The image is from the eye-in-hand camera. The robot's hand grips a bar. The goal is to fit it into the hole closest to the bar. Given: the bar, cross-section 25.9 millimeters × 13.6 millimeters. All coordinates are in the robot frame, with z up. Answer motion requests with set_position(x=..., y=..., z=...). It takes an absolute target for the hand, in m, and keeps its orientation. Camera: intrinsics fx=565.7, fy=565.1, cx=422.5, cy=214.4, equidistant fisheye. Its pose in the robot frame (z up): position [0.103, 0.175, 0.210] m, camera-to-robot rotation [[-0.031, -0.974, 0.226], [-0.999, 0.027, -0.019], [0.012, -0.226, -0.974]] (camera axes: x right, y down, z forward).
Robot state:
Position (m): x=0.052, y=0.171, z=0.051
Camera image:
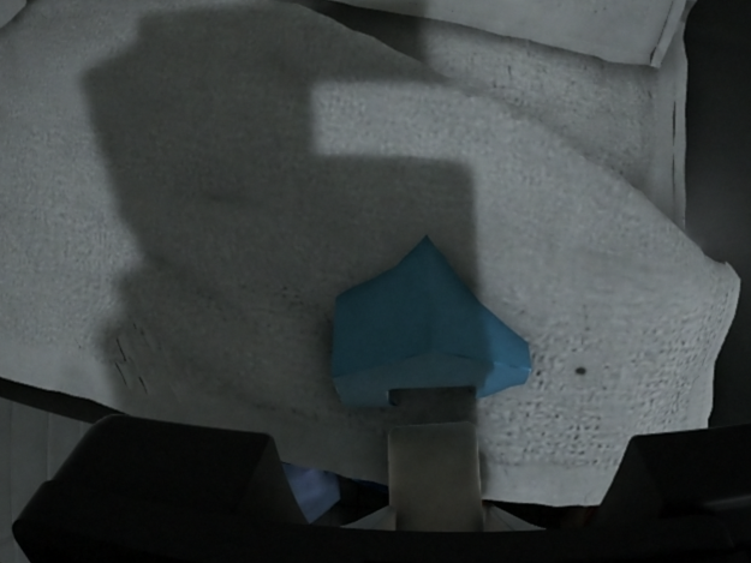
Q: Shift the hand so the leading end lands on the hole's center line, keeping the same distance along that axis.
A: set_position(x=0.051, y=0.171, z=0.048)
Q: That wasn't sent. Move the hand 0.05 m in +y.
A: set_position(x=0.052, y=0.221, z=0.051)
